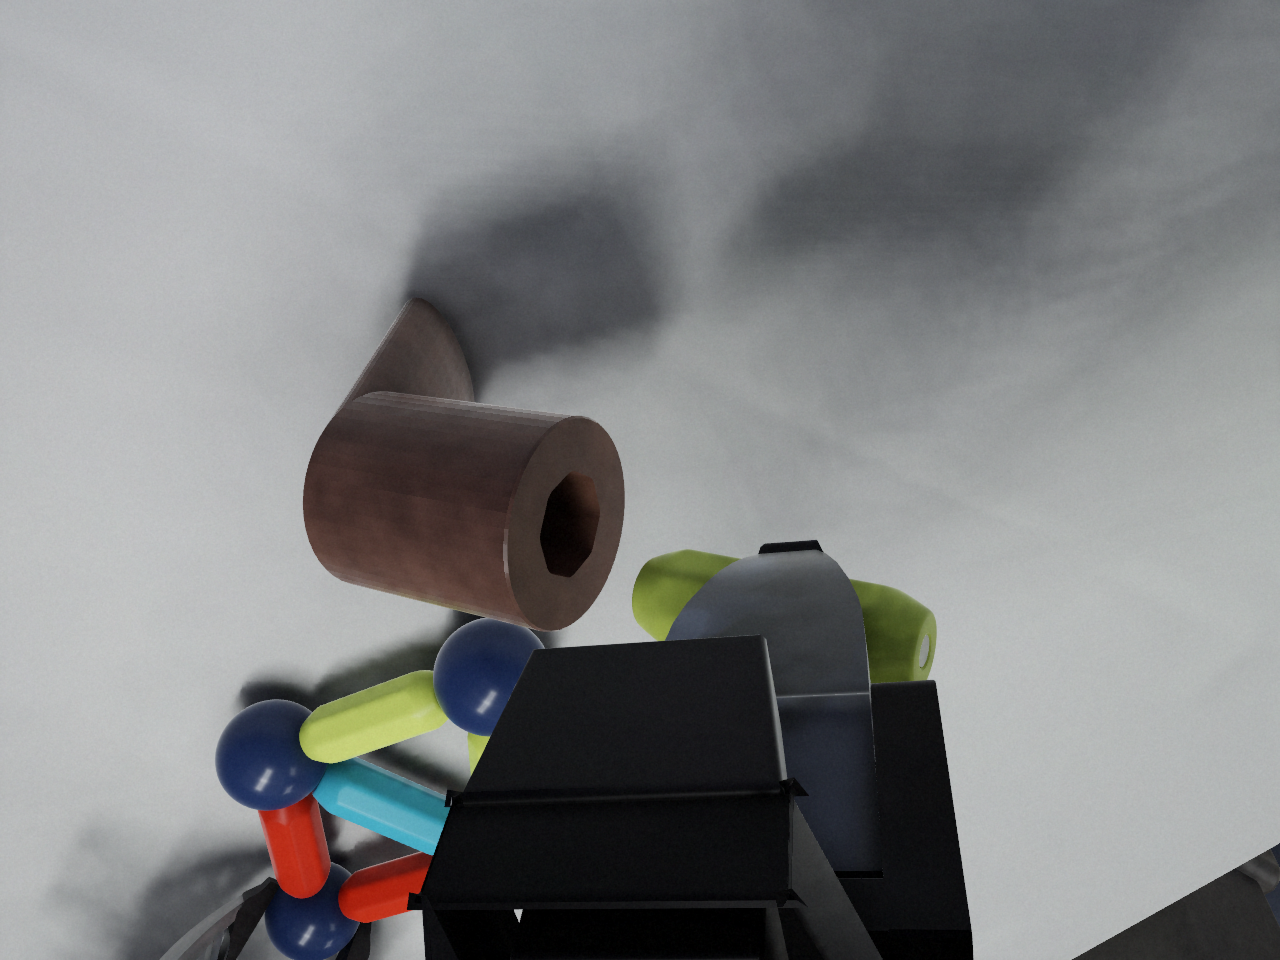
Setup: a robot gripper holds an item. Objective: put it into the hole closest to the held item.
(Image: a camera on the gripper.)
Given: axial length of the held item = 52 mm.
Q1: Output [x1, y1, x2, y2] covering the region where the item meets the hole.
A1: [400, 220, 980, 800]
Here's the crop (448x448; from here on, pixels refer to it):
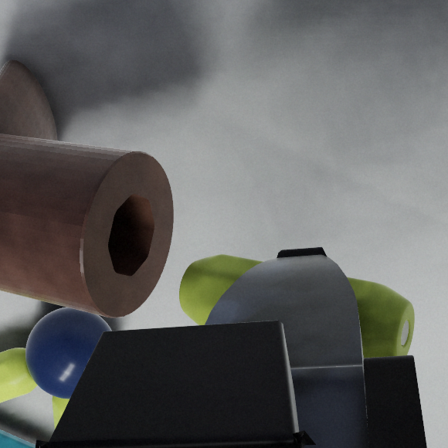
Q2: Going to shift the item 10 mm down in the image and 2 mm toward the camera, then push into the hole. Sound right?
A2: Not yet. That move goes the wrong way. Swing the item's tail end 4° away from the camera, pivoting on its leading end. Shift the item 10 mm up in the image and 2 mm toward the camera. Then guide it straight in.
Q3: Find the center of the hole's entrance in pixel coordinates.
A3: (132, 235)
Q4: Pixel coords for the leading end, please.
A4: (192, 287)
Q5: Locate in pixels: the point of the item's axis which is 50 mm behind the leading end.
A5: (396, 331)
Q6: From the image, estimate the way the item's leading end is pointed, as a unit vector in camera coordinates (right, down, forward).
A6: [-0.84, -0.12, 0.53]
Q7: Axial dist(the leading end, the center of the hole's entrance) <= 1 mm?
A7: No
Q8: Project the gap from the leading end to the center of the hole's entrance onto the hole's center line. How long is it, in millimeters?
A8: 19 mm
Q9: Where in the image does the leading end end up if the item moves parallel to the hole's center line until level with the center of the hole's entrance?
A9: (128, 273)
